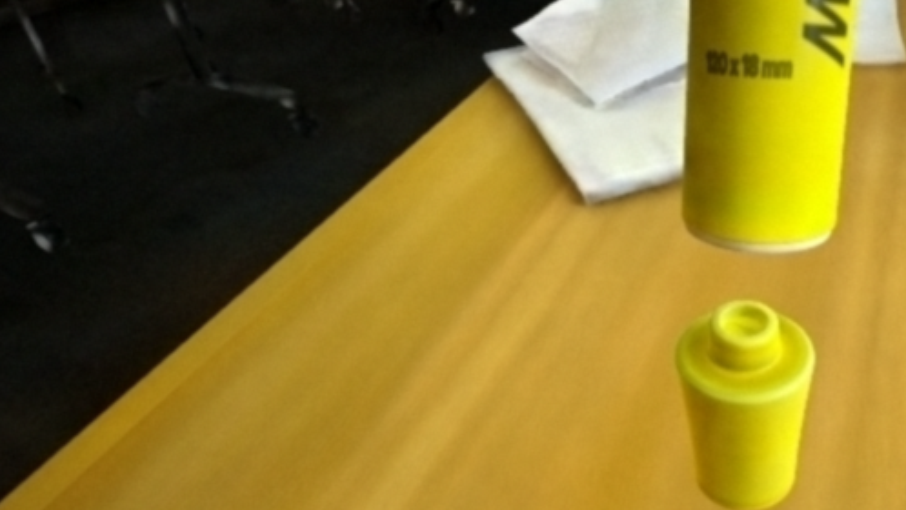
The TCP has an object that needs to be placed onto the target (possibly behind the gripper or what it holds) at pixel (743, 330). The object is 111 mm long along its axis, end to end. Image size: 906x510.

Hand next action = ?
Swing the object's back end 3° left and 14° towards the camera, pivoting on its leading end. Move the object 2 mm left and 1 mm towards the camera. Then guide it straight on.
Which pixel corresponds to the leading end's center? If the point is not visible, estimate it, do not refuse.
(756, 228)
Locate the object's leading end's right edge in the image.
(833, 232)
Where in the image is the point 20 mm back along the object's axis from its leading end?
(768, 58)
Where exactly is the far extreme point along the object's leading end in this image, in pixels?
(754, 205)
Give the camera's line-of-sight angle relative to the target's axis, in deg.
49°
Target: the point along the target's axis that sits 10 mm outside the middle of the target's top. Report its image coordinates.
(743, 269)
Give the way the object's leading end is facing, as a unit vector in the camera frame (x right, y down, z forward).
[-0.01, 0.92, 0.38]
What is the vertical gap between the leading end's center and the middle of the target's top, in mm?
15 mm
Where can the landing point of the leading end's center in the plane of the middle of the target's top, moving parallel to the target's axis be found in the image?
(755, 325)
